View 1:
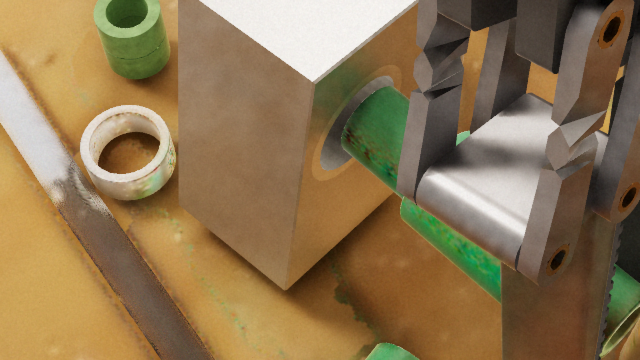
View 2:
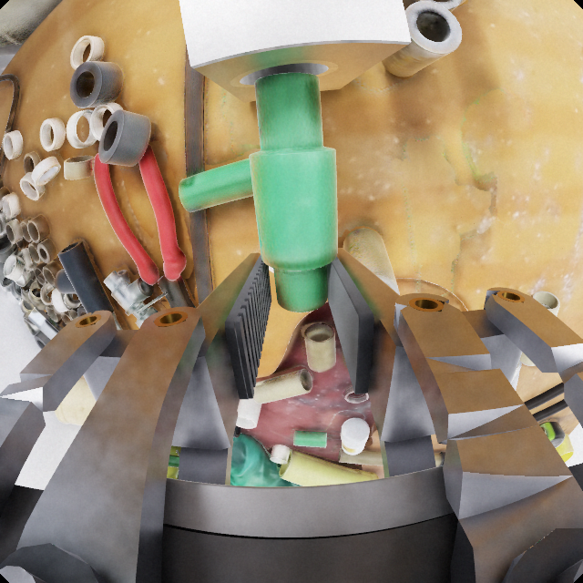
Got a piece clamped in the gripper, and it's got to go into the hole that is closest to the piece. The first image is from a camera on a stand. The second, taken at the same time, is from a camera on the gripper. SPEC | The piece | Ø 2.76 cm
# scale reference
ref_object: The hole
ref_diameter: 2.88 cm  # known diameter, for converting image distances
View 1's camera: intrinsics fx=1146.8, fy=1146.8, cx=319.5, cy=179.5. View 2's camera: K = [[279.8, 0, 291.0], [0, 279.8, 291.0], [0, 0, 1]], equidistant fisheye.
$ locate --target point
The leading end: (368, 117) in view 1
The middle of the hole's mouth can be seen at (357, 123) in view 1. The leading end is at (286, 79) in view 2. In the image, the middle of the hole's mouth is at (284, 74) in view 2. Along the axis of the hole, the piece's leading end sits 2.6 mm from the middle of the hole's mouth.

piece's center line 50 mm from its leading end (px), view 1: (520, 242)
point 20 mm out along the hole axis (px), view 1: (419, 168)
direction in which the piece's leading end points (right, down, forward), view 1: [-0.69, -0.60, 0.40]
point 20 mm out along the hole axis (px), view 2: (293, 130)
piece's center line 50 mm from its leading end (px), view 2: (297, 225)
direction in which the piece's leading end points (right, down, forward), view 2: [-0.07, -0.85, -0.52]
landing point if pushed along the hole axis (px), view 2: (285, 71)
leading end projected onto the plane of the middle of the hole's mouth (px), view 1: (360, 112)
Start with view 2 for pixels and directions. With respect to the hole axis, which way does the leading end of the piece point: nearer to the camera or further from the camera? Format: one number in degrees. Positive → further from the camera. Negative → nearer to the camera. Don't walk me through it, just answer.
1
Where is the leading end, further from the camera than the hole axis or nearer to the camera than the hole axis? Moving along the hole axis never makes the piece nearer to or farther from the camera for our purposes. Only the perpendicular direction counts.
nearer
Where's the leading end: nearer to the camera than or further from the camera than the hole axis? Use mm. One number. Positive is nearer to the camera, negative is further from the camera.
4.3
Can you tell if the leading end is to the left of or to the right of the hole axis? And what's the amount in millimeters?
right, 0.5 mm
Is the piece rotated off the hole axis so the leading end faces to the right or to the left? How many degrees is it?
right, 5 degrees
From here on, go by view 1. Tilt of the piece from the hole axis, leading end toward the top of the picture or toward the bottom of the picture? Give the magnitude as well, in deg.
up, 3 degrees
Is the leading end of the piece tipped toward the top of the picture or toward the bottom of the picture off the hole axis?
up
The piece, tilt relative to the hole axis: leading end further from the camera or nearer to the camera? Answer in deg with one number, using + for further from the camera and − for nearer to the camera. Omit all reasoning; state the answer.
4
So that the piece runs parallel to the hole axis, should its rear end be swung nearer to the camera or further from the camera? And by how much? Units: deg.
further, 4 degrees
